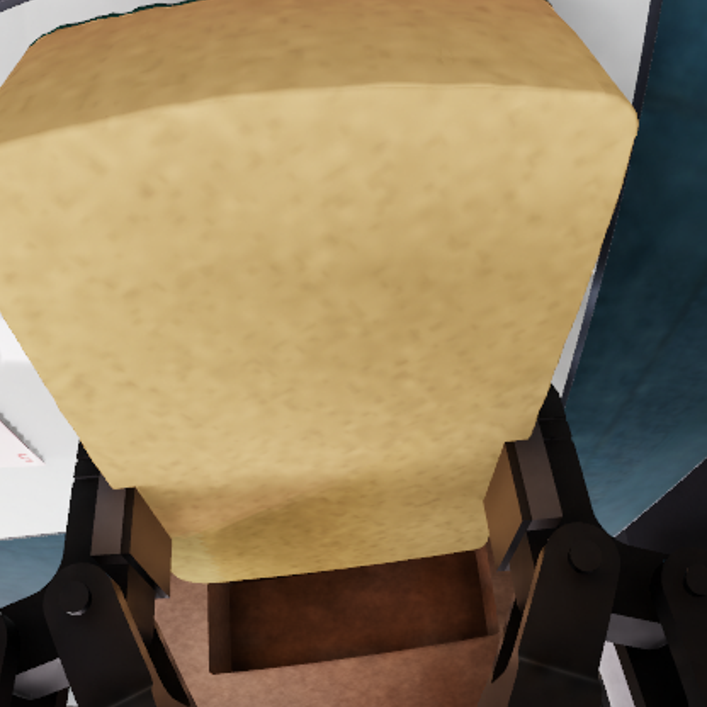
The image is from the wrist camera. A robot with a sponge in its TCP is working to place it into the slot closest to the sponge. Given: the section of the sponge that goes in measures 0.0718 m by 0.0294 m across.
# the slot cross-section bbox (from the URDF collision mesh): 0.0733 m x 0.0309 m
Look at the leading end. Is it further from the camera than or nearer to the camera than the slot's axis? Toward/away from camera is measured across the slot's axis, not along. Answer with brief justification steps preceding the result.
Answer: Leading end at [330, 512], slot at [348, 597]
Gap along the axis ≈ 15.8 mm
Pushed straight in, it lands at [338, 537]
Its miss has a component of 59.5 px further from the camera
Scale that way ≈ 3.7 px/mm
Offset = 59.5 / 3.7 = 16.1 mm
Final answer: further
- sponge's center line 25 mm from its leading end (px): [324, 459]
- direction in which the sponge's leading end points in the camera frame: [0.00, 0.46, 0.89]
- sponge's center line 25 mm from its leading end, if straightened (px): [314, 460]
